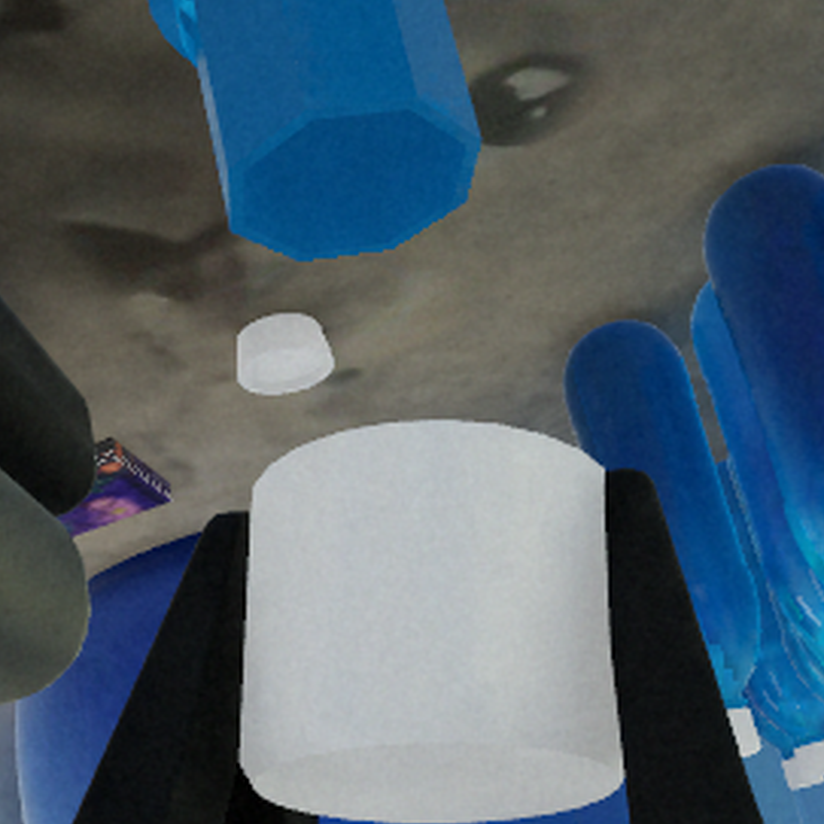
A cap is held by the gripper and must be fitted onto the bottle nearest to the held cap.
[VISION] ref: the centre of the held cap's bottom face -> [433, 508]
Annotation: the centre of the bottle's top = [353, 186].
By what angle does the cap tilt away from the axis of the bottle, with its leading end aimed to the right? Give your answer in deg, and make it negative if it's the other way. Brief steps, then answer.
Leading end at [433, 508]
20 mm back along its center line: [436, 738]
If it were straight, that would be at [487, 737]
The difference has a component of 49.5 px to the left
At about 12.55 px/mm, that's 49.5 / 12.55 = 3.9 mm
Its tail end leans asin(3.9 / 20) = 11° that way, so its leading end points to the right
So: 11
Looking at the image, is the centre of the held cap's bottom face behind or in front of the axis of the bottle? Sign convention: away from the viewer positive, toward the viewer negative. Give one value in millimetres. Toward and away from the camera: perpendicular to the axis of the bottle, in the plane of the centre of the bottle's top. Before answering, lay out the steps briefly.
Leading end at [433, 508], bottle at [353, 186]
Gap along the axis ≈ 34.1 mm
Pushed straight on, it lands at [352, 171]
Its miss has a component of 15.3 px toward the viewer
Scale that way ≈ 6.26 px/mm
Offset = 15.3 / 6.26 = 2.4 mm
So: -2.4
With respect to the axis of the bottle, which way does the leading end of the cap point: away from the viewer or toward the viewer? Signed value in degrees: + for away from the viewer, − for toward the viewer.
6
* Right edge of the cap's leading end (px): [616, 498]
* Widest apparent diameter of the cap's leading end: 365 px
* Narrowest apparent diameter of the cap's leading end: 156 px
